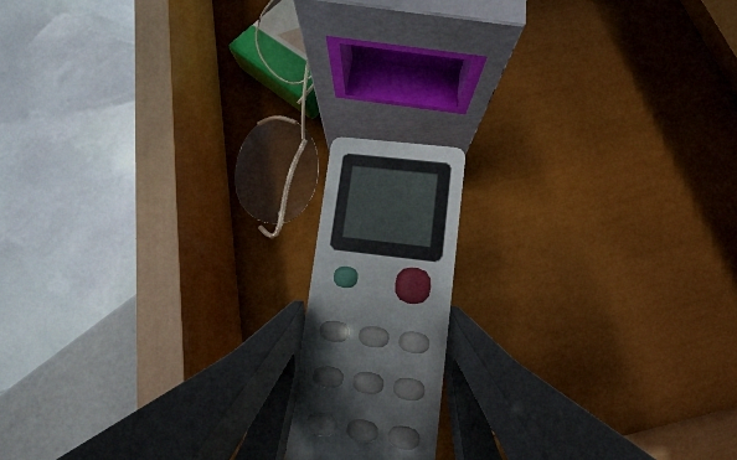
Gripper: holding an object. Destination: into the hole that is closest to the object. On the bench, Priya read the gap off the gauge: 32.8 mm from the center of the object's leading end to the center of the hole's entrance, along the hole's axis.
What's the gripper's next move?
Swing the object's rear end 10° towards the camera, pivoting on its leading end. Turn it 5° clockwise, as seen from its rear end. Move the object 2.7 mm left and 4.3 mm away from the camera. Then guide it straight in.
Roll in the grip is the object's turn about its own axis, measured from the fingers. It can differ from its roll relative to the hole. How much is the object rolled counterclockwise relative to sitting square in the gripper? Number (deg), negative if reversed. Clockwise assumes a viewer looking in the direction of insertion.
6
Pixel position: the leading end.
[399, 154]
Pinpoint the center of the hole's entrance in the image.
[402, 79]
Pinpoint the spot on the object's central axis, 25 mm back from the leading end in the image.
[390, 230]
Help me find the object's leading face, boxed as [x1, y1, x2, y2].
[333, 136, 464, 170]
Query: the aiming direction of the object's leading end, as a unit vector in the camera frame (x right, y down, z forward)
[0.12, -0.98, 0.17]
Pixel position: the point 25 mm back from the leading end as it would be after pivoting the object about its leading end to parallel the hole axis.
[389, 227]
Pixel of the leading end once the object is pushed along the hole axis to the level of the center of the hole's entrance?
[411, 72]
